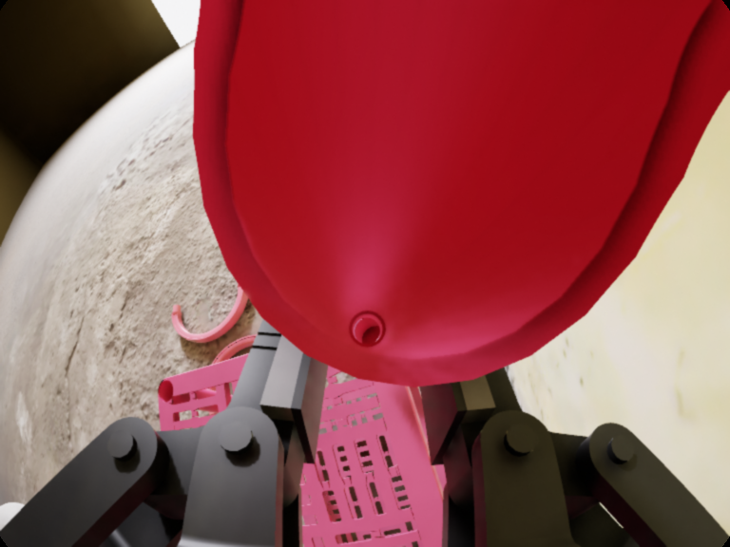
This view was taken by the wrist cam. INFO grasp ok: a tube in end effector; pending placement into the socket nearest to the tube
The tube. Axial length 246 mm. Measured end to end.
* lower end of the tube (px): (366, 330)
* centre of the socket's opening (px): (369, 331)
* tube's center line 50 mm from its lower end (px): (368, 326)
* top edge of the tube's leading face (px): (366, 317)
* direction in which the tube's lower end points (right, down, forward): [-0.01, 0.23, 0.97]
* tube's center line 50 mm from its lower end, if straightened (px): (345, 303)
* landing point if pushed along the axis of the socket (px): (370, 336)
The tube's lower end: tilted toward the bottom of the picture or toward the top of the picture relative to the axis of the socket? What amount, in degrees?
up, 14.3°
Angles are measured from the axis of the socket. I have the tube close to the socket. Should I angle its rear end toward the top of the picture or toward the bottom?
Top
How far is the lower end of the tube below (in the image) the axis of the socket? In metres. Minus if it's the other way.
0.0040
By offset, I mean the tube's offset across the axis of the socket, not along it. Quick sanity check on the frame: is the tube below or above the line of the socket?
Below
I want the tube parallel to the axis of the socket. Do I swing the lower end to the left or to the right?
right
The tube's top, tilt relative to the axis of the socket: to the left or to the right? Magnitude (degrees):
right, 13.4°
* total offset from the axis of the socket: 0.0041 m
